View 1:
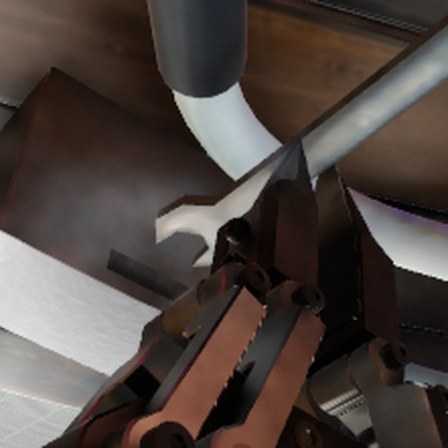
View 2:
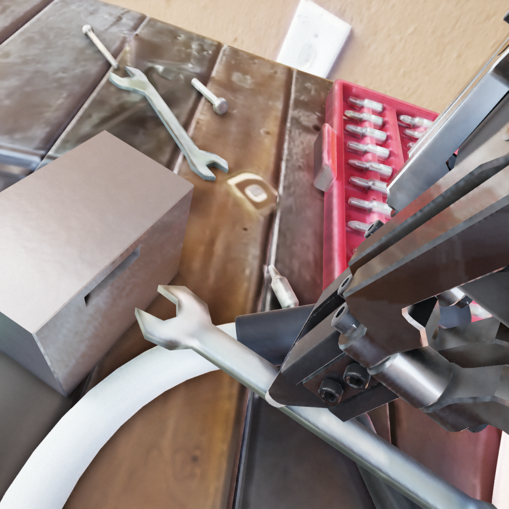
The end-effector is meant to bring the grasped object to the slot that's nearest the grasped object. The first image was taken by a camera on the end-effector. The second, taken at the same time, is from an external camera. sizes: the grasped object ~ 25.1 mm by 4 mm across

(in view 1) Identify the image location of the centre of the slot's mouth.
(148, 278)
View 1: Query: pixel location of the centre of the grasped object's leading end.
(174, 250)
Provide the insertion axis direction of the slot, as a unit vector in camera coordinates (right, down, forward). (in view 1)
[-0.62, 0.60, 0.50]
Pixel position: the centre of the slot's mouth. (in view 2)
(114, 274)
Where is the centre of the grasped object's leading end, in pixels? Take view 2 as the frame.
(146, 298)
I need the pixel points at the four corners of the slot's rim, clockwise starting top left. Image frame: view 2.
(84, 297), (140, 244), (140, 255), (86, 307)
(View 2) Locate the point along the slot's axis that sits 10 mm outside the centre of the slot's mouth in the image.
(136, 289)
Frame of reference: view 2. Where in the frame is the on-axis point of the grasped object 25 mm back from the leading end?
(201, 336)
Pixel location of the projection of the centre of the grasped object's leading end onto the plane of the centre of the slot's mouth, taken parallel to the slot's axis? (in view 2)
(115, 277)
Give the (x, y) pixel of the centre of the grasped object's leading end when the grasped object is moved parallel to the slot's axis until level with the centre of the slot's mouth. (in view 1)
(148, 270)
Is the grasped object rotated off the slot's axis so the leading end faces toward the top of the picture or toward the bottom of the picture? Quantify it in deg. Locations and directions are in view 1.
Up, 2°
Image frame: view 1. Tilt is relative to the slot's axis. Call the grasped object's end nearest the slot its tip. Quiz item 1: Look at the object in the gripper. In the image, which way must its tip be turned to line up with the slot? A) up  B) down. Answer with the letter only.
B
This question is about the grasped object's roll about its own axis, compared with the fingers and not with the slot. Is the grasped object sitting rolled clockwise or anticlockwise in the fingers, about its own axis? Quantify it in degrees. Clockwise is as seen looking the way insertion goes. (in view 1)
0°
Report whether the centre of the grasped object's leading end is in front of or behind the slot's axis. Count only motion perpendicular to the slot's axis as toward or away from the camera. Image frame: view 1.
Behind
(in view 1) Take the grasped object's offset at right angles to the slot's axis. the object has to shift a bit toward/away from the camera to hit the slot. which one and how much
toward, 1.9 mm
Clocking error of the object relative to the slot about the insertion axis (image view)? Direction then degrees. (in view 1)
CW 7 deg
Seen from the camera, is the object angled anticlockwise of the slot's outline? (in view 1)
No
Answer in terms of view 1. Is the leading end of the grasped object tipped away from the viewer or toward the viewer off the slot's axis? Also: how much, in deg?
0°
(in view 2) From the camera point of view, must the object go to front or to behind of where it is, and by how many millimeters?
To front, 2.6 mm
